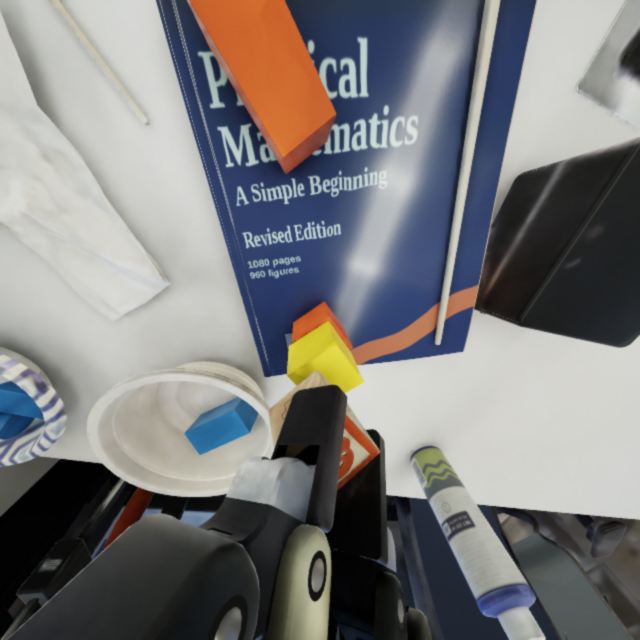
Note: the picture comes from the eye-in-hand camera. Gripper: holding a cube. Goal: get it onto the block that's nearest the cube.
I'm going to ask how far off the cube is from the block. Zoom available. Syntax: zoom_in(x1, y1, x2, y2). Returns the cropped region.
zoom_in(210, 300, 390, 480)
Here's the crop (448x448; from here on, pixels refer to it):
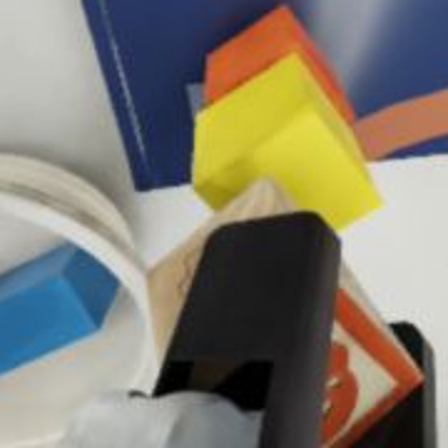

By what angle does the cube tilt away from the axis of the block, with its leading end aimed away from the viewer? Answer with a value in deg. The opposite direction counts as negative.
+4

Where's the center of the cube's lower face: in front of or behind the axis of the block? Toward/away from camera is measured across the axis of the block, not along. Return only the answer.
Behind

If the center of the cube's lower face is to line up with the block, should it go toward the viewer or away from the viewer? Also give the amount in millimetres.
7 mm toward

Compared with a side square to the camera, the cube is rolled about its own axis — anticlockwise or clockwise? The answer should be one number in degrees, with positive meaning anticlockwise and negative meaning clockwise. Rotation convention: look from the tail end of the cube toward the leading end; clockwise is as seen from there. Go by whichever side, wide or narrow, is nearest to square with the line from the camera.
+18

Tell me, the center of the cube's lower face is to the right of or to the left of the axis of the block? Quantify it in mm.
10 mm left

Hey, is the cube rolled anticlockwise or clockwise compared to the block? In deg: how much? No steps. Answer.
1° anticlockwise
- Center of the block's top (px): [290, 197]
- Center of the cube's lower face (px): [248, 264]
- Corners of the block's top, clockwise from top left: [188, 188], [316, 110], [386, 206], [268, 273]
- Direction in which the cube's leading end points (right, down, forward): [-0.32, -0.29, 0.90]
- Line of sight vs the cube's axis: 43°
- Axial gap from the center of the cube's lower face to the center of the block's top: 9 mm
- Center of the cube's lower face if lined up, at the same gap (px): [296, 228]
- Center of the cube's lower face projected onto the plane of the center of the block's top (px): [246, 231]
